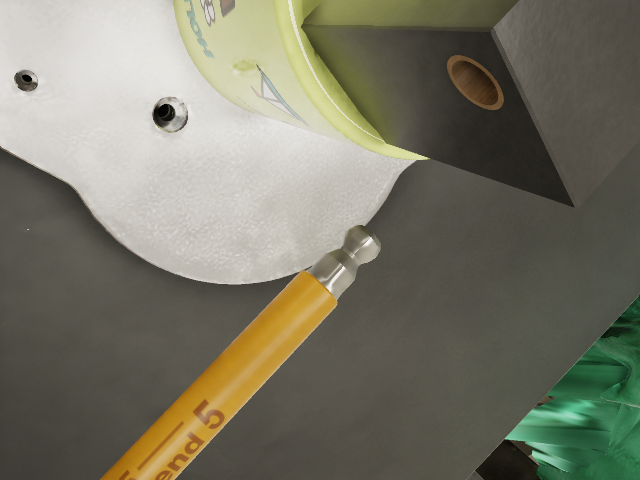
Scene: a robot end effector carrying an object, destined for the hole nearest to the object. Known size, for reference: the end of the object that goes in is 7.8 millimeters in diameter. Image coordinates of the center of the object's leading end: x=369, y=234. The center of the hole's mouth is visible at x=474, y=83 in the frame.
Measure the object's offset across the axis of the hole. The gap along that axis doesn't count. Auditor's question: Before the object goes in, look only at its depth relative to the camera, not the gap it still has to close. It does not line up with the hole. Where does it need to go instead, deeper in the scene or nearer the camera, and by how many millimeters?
Nearer the camera, 9 mm
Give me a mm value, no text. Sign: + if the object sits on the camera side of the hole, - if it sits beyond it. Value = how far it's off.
-9
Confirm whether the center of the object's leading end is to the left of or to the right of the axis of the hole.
Right
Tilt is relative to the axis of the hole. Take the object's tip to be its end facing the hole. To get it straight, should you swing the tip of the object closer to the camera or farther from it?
closer
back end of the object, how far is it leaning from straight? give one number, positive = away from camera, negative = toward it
-5°
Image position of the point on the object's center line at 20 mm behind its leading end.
x=282, y=327
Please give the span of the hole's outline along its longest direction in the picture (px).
58
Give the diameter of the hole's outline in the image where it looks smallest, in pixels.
28
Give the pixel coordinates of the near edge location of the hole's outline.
x=484, y=71
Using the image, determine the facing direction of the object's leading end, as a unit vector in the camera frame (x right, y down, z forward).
[0.68, -0.71, 0.17]
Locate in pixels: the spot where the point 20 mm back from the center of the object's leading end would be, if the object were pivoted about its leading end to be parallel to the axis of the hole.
x=283, y=326
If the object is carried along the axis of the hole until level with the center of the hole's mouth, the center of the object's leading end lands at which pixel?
x=475, y=121
